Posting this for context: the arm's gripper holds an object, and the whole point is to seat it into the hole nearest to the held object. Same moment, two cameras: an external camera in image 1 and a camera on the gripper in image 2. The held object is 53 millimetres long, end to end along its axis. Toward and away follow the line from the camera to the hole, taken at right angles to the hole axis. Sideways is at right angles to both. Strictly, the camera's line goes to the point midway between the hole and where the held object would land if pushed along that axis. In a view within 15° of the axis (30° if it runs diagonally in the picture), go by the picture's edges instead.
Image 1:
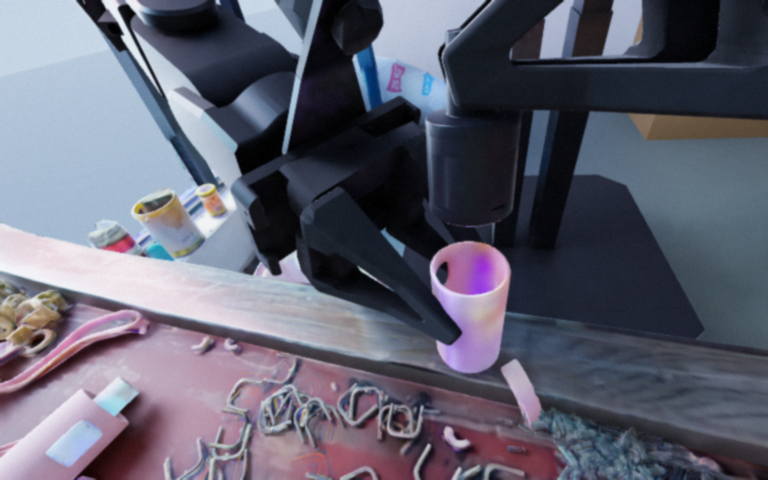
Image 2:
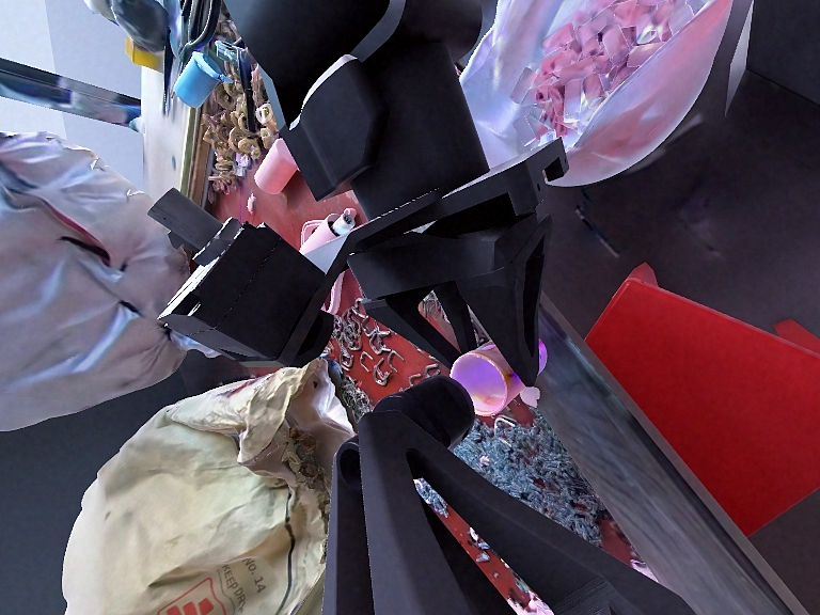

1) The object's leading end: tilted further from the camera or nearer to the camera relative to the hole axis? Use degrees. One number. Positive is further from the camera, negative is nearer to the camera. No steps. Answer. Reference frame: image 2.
10
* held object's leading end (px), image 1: [470, 207]
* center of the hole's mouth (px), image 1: [469, 266]
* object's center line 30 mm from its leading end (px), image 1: [471, 117]
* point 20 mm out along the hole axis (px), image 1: [470, 228]
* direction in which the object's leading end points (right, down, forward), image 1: [0.12, 0.84, 0.52]
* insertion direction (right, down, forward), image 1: [0.15, 0.74, 0.66]
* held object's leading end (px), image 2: [444, 407]
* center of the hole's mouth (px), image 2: [476, 385]
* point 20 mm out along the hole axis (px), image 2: [454, 400]
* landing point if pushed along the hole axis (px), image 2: [477, 384]
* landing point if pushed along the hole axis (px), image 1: [468, 265]
